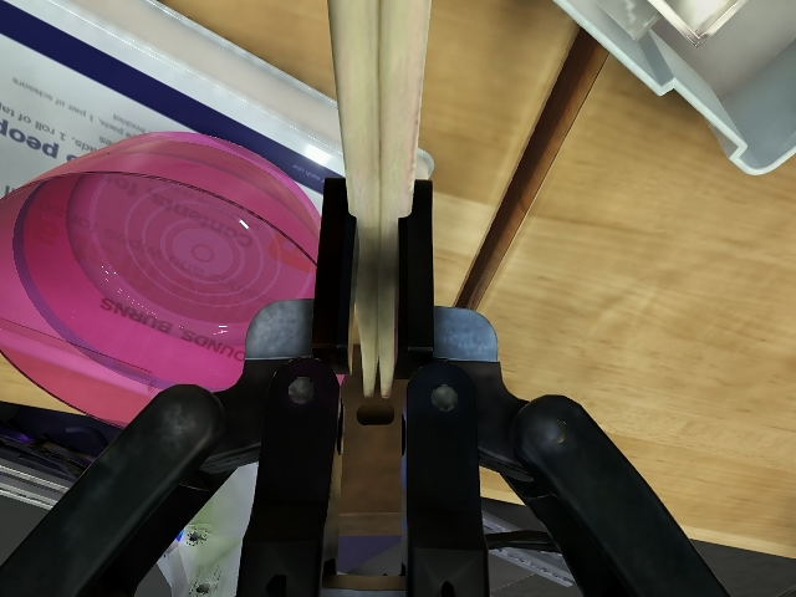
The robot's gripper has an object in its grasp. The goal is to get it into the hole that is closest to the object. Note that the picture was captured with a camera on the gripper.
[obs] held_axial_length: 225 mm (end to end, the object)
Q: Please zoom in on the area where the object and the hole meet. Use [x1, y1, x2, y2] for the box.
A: [320, 360, 450, 490]
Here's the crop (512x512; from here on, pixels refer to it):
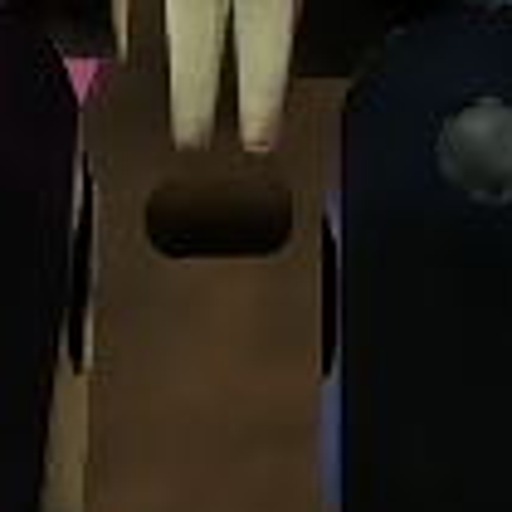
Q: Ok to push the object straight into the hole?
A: No. Swing the object's back end 3 degrees left and 10 degrees away from the camera, pivoting on its leading end. Shift the object 2.2 mm left and 7.5 mm toward the camera. Then guide it straight in.
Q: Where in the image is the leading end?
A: [226, 138]
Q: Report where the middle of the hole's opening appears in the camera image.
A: [219, 217]
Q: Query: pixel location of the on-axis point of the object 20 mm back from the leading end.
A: [227, 82]
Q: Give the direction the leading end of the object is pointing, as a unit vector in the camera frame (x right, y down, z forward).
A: [-0.04, 0.41, 0.91]
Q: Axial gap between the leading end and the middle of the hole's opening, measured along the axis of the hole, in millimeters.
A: 1.6 mm
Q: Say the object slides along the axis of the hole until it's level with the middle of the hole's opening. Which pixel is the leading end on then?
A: [227, 145]
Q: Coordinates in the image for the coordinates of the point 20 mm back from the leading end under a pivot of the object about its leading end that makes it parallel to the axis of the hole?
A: [210, 51]
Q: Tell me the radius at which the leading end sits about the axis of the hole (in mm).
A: 7.8
